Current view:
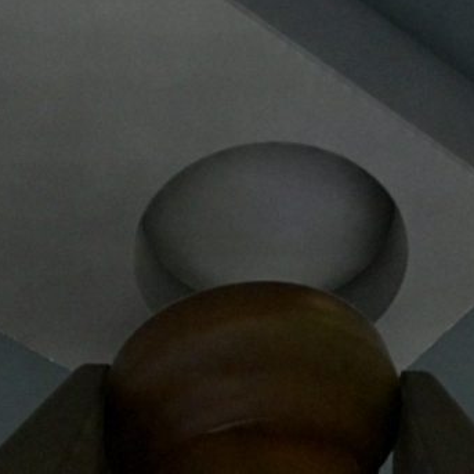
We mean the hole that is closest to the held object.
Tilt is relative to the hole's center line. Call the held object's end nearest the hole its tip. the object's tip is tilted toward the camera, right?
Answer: yes
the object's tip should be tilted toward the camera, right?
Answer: no
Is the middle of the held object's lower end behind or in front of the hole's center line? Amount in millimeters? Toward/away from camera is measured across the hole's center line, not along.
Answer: 0 mm
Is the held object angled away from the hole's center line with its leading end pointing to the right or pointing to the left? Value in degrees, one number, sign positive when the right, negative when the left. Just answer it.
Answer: -4
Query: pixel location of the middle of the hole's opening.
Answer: [271, 258]
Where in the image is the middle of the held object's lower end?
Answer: [248, 379]
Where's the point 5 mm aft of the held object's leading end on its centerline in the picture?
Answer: [253, 420]
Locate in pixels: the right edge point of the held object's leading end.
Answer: [388, 363]
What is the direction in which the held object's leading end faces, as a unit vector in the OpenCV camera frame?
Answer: [-0.12, -0.55, 0.83]
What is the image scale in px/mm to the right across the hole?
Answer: 8.8
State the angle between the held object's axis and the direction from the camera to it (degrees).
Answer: 50
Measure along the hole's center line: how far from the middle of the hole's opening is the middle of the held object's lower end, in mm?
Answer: 19 mm
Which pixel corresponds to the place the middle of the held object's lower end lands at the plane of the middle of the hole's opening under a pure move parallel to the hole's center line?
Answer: [245, 260]
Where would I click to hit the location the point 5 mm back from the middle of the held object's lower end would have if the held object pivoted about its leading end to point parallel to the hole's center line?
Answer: [249, 416]
